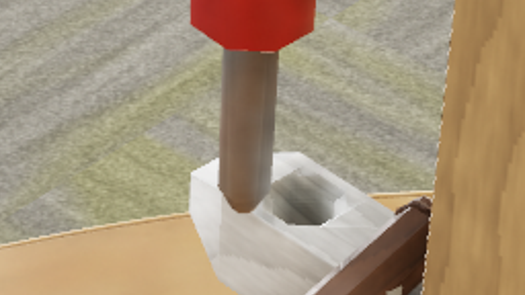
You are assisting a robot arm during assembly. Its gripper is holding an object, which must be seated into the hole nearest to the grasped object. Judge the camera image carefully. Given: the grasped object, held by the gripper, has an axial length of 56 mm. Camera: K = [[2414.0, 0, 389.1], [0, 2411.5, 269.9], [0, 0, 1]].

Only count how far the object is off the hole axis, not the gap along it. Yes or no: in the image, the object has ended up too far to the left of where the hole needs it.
Yes
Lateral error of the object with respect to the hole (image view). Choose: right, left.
Left
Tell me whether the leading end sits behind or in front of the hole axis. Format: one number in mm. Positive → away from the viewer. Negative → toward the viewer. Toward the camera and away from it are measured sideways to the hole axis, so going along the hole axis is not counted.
-5
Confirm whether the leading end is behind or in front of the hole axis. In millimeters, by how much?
5 mm in front
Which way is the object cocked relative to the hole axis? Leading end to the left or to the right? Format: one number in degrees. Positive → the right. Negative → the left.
0
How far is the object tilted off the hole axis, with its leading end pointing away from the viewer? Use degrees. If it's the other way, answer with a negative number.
4
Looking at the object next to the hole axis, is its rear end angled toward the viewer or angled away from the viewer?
toward
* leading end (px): (243, 207)
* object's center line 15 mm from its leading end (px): (248, 104)
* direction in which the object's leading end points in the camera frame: [-0.08, 0.73, 0.68]
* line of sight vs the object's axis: 49°
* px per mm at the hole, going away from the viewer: 5.2
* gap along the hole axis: 2 mm
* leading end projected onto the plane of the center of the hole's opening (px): (242, 220)
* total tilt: 4°
